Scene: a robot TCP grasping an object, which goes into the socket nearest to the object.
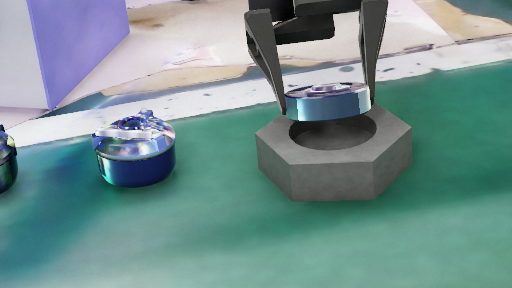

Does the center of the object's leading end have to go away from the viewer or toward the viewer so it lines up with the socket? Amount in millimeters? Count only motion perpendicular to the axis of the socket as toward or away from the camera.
6.9 mm toward
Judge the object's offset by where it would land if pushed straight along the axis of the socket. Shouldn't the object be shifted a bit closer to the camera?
Yes
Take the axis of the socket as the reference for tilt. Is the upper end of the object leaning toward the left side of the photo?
Yes
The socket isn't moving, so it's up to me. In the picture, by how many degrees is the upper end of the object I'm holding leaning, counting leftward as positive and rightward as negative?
2°
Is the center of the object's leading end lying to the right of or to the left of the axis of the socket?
left
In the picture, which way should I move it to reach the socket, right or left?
right
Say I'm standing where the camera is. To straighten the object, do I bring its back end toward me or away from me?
Toward
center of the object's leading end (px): (328, 113)
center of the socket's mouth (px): (332, 129)
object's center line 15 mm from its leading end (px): (326, 94)
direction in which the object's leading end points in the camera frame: [0.11, 0.97, 0.20]
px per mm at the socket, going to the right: 1.3
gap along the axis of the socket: 10.3 mm
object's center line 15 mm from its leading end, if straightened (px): (327, 96)
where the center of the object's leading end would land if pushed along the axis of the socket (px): (329, 125)
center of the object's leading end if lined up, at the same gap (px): (331, 117)
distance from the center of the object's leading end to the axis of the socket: 7.2 mm
